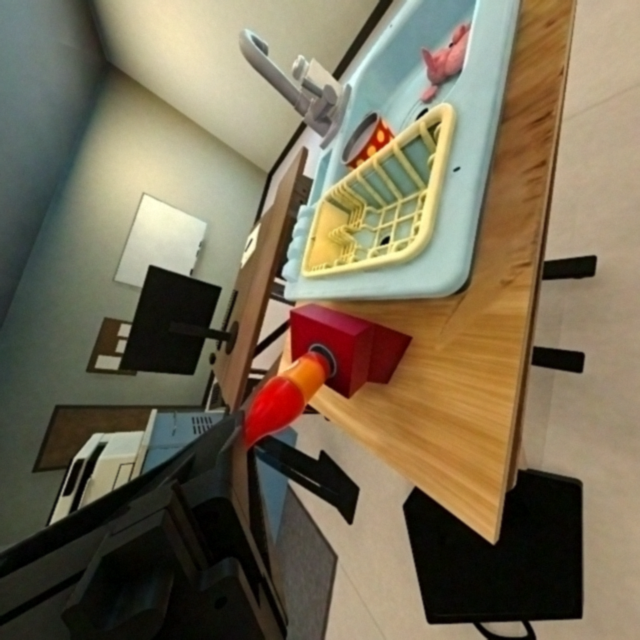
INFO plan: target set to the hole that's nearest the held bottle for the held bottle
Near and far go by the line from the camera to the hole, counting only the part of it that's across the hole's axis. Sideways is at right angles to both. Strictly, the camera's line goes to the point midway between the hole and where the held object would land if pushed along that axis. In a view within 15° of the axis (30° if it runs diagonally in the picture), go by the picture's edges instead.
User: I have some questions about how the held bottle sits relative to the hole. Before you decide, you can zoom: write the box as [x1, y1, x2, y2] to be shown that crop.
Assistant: [200, 320, 400, 520]
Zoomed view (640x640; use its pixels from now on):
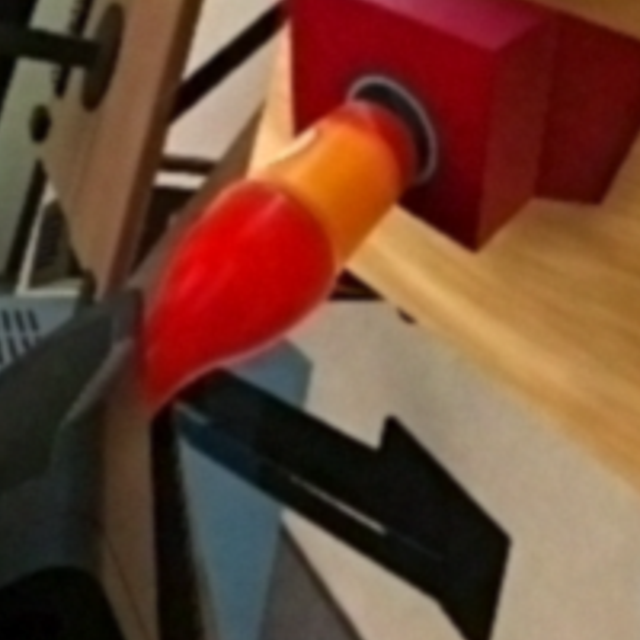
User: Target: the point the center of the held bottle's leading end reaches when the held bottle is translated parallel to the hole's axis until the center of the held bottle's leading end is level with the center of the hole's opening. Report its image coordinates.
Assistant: (385, 136)
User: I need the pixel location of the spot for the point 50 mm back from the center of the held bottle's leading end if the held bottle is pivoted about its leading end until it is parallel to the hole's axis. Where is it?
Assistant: (241, 229)
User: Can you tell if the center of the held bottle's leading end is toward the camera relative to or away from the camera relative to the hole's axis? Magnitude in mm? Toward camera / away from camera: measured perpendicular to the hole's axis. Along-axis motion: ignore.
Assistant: away, 2.6 mm
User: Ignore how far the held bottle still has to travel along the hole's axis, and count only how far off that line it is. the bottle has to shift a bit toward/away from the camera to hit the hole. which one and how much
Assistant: toward, 2.6 mm
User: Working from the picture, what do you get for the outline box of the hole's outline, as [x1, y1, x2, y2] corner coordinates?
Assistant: [350, 82, 430, 181]
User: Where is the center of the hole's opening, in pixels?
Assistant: (388, 132)
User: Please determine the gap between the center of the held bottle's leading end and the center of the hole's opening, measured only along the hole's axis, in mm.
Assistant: 5.3 mm
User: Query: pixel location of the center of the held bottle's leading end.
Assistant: (374, 144)
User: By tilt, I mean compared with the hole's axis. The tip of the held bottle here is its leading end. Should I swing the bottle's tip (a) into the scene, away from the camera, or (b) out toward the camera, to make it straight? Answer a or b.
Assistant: b
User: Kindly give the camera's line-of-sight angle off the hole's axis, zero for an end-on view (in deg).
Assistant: 51 degrees
